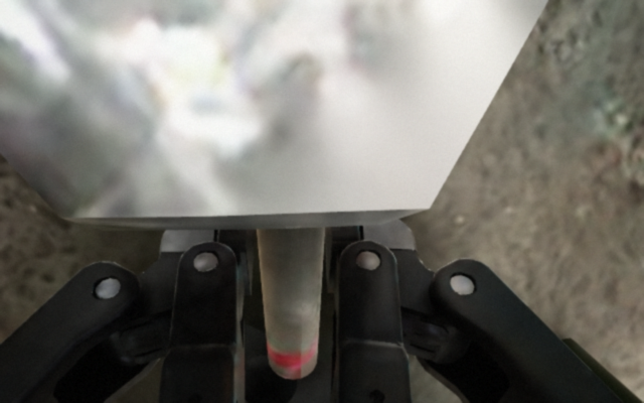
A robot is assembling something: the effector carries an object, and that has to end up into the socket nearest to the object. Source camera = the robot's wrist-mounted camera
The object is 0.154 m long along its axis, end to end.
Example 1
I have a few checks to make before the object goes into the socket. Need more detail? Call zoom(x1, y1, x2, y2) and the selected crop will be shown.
zoom(190, 163, 430, 403)
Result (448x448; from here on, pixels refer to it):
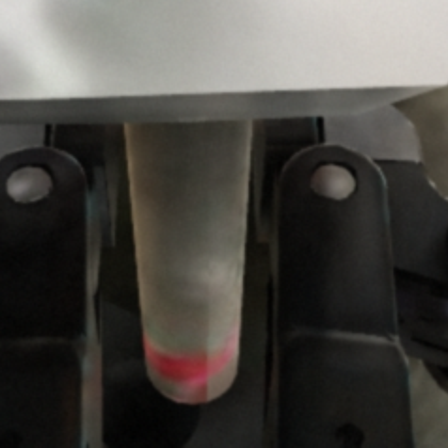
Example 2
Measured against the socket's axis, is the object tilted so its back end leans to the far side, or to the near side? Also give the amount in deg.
Near side, 1.6 degrees
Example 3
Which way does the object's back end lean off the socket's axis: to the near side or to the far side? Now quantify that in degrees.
Near side, 1.6 degrees
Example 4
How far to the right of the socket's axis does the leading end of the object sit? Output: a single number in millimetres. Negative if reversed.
8.4
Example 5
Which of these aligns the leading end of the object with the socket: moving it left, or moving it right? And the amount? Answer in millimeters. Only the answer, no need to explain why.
Left, 8.4 mm
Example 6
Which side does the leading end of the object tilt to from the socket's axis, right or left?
Right
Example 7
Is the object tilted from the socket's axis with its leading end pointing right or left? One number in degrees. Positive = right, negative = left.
6.2
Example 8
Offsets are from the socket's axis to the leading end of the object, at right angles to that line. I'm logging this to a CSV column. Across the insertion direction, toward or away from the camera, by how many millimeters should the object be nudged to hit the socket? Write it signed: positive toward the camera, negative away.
10.7
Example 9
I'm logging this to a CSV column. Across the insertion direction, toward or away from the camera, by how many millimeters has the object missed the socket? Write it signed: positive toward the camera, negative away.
-10.7
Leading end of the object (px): [191, 362]
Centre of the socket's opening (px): [144, 406]
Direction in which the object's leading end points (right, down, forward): [-0.02, 0.74, 0.68]
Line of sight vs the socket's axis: 29.6 degrees
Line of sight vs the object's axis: 30.9 degrees
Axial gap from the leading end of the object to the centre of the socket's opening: 1.0 mm
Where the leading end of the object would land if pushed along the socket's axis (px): [191, 365]
